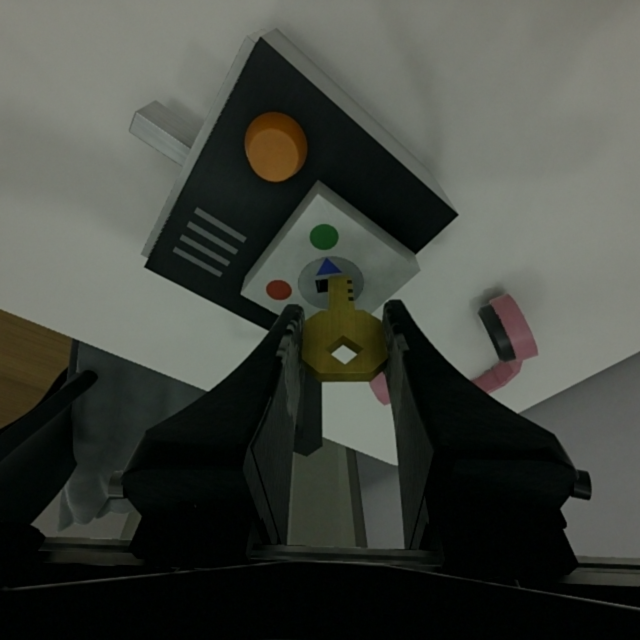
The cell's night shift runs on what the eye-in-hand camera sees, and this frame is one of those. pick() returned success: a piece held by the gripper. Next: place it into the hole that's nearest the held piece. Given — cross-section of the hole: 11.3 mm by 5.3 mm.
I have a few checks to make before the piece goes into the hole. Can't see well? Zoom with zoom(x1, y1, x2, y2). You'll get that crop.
zoom(290, 220, 410, 340)
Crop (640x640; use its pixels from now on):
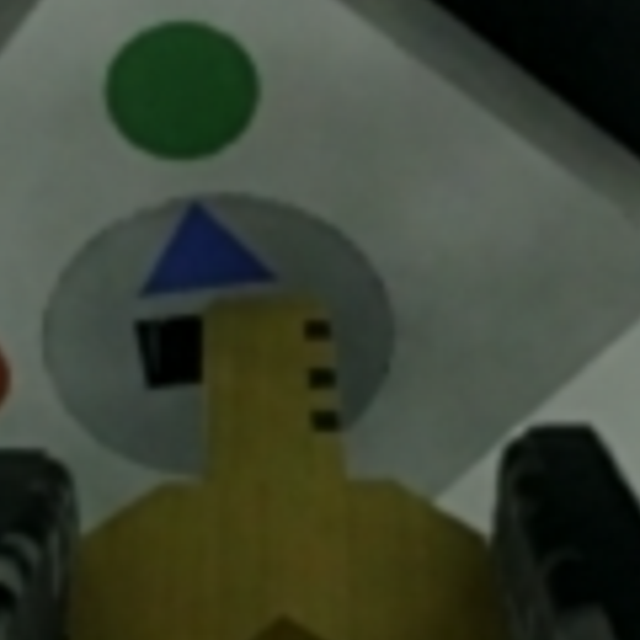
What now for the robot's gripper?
Turn the piece 7 deg anticlockwise, as seen from its rear end. Shift the piece 4 mm to the left and 8 mm away from the viewer. Then slide it straight in.
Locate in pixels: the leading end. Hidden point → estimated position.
(264, 304)
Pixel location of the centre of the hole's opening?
(217, 346)
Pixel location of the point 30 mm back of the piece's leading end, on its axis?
(279, 562)
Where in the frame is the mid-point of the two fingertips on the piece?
(284, 584)
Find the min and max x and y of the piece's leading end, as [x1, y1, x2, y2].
[207, 288, 321, 321]
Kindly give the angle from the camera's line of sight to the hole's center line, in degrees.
36 deg
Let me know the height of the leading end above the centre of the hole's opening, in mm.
5 mm
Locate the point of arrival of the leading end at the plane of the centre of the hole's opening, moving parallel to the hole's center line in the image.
(261, 266)
